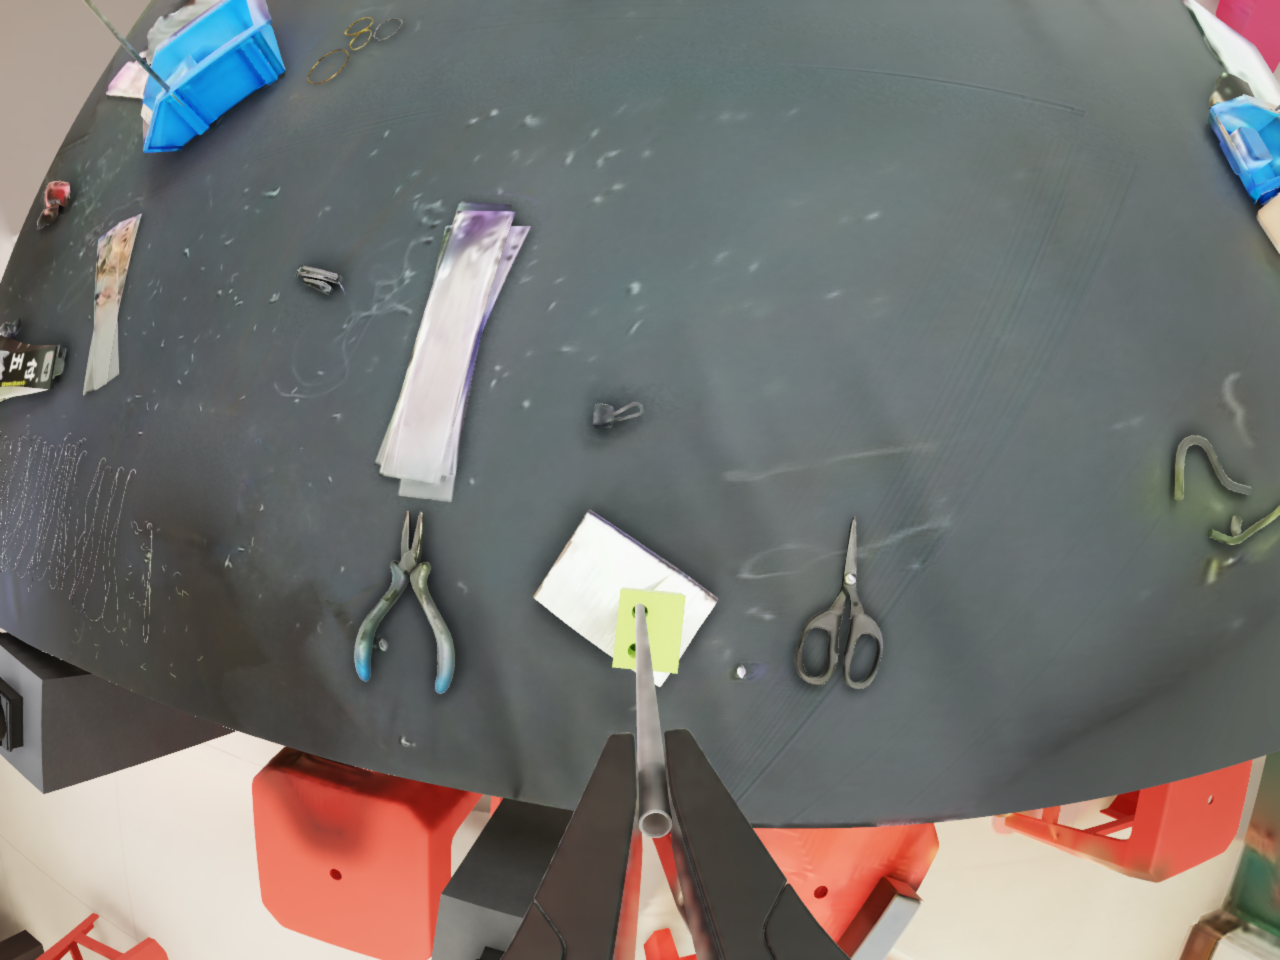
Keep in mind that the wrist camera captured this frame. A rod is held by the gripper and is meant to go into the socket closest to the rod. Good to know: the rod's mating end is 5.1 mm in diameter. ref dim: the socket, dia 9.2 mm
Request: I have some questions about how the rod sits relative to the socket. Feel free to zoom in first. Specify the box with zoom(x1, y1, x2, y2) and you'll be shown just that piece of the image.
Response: zoom(580, 560, 680, 660)
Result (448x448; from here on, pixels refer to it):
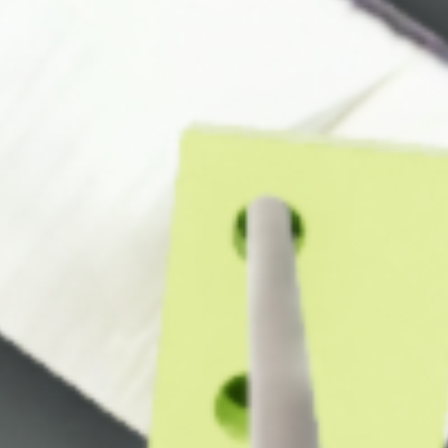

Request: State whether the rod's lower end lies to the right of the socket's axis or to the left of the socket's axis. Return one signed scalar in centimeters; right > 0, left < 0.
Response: 0.02

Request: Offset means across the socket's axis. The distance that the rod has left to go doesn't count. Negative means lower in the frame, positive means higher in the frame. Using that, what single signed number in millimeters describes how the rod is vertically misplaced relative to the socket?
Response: +3.9 mm

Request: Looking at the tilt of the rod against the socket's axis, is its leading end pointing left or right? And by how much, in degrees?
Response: 1 degree left

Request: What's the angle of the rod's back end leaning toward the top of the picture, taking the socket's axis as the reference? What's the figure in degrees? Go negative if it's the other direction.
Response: -5

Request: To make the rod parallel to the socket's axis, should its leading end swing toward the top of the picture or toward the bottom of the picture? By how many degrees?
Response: 5 degrees down
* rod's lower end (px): (267, 215)
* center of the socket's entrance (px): (268, 234)
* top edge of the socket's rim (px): (268, 197)
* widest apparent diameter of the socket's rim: 73 px
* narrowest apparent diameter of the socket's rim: 72 px
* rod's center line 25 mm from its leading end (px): (270, 248)
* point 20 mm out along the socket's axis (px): (266, 245)
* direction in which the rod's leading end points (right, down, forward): [-0.01, 0.07, 1.00]

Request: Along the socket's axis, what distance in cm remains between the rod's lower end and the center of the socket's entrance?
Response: Can't tell exactly when looking along the axis: roughly 0.10 to 3.60 cm. A look from the side would settle it.
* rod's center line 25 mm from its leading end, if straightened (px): (265, 230)
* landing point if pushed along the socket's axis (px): (269, 203)
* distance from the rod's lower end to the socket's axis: 0.39 cm
